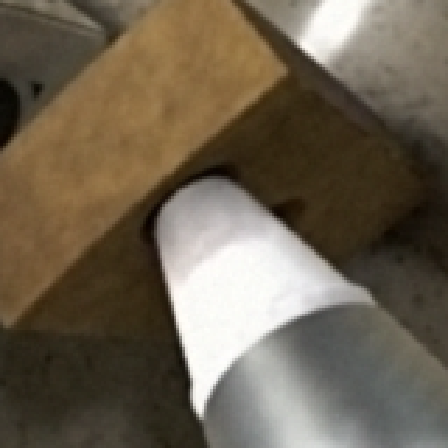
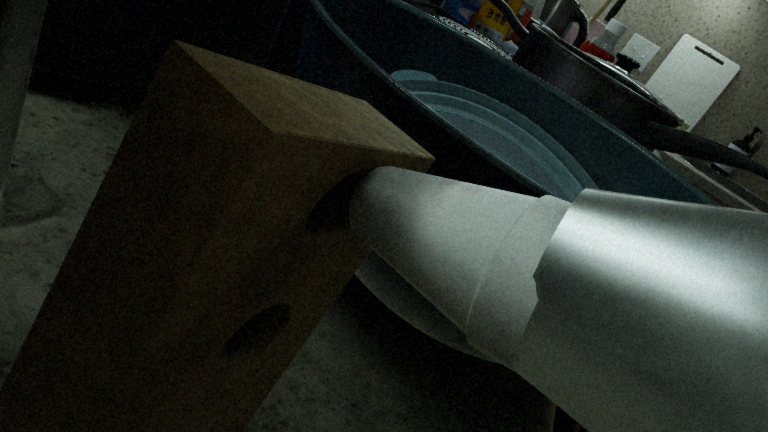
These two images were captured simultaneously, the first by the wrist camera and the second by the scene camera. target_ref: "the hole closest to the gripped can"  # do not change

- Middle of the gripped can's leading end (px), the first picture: [194, 204]
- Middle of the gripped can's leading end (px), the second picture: [365, 197]
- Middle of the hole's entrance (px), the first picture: [190, 204]
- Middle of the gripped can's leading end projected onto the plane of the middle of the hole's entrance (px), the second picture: [358, 190]
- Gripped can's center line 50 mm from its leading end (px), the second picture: [569, 292]
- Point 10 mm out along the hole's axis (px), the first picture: [218, 242]
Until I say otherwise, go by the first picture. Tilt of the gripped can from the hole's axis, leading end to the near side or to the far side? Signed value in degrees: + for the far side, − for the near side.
+16
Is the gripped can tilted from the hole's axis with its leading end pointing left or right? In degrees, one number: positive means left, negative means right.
-4
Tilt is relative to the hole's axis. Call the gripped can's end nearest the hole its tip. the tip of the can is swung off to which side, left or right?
right
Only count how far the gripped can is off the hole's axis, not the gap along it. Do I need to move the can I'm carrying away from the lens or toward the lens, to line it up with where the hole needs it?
I need to move it away from the lens.
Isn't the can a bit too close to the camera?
Yes
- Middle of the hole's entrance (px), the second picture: [342, 207]
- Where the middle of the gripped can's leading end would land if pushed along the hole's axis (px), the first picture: [186, 194]
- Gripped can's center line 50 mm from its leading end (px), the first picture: [313, 402]
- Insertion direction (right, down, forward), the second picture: [-0.69, -0.63, 0.35]
